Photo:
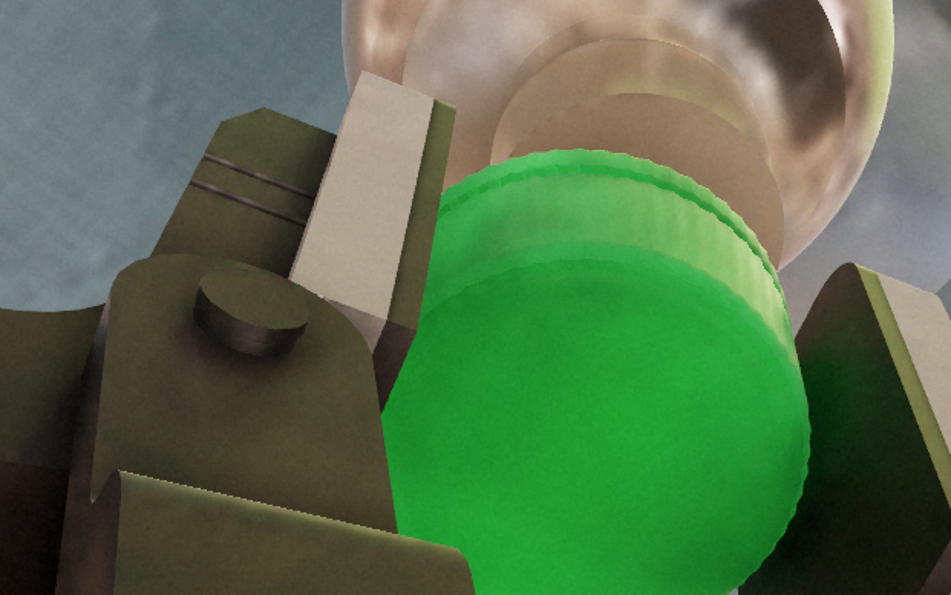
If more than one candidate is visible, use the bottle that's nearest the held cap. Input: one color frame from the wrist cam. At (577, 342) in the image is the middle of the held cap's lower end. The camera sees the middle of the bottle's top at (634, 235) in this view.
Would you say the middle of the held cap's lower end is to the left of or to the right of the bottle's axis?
Left
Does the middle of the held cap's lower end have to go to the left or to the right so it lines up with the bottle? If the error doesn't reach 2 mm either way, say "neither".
Right
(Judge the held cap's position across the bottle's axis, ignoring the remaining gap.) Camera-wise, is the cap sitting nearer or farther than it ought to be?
nearer
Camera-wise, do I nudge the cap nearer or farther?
farther
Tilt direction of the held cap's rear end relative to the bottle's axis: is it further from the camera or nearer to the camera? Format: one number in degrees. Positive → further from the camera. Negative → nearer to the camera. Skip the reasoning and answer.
-0.7
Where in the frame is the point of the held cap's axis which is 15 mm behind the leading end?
(581, 445)
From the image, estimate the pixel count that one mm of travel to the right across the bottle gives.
11.7
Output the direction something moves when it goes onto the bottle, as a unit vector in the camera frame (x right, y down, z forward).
[-0.03, -0.44, 0.90]
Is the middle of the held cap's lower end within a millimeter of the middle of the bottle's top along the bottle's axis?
No
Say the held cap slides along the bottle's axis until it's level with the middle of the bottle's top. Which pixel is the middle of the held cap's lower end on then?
(576, 215)
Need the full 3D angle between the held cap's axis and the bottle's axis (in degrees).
0.9°
